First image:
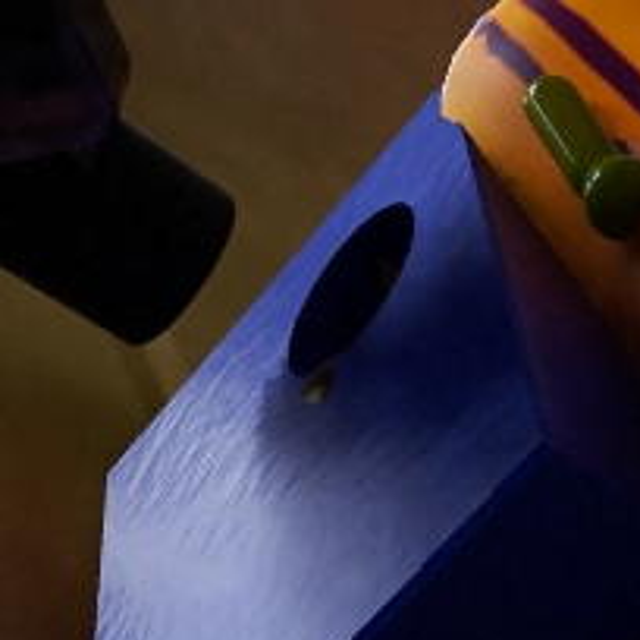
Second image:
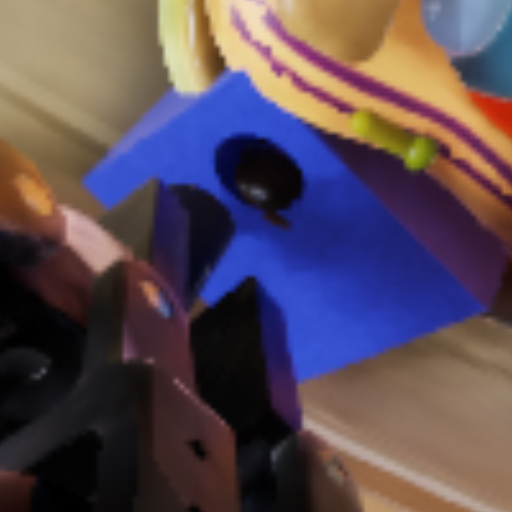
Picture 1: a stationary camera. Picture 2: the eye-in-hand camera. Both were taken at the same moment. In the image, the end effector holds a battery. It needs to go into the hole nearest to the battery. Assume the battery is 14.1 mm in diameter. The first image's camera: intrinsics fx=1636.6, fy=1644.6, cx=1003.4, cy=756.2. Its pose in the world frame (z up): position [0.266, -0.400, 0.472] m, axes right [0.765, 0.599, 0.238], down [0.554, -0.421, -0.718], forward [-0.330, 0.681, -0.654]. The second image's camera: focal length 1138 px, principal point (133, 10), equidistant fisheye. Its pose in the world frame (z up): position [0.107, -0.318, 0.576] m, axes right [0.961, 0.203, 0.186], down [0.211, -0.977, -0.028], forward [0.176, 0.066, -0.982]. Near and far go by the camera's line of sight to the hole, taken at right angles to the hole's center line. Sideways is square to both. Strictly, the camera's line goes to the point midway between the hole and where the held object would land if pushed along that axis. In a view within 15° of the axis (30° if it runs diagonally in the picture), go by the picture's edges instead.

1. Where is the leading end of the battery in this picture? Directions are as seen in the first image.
(184, 271)
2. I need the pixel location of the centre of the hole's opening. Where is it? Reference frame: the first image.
(349, 288)
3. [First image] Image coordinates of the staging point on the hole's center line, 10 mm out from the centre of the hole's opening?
(232, 208)
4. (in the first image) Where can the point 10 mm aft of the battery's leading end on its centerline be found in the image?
(55, 187)
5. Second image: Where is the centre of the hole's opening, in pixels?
(258, 173)
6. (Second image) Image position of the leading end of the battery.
(196, 216)
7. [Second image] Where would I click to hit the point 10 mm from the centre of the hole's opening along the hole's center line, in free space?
(233, 214)
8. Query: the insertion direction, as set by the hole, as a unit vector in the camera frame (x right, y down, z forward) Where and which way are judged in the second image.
[0.46, -0.53, 0.71]
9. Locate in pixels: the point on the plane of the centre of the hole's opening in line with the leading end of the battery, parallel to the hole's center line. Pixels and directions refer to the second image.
(219, 180)
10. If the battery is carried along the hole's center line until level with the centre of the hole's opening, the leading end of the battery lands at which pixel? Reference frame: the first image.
(290, 339)
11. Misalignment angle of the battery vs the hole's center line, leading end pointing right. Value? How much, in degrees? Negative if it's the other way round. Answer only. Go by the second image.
0
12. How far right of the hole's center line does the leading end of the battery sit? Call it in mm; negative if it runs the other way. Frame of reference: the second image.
-4.8
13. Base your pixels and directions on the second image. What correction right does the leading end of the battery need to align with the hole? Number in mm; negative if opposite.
4.8
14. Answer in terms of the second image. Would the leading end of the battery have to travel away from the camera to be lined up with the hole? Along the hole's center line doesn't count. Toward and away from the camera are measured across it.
no
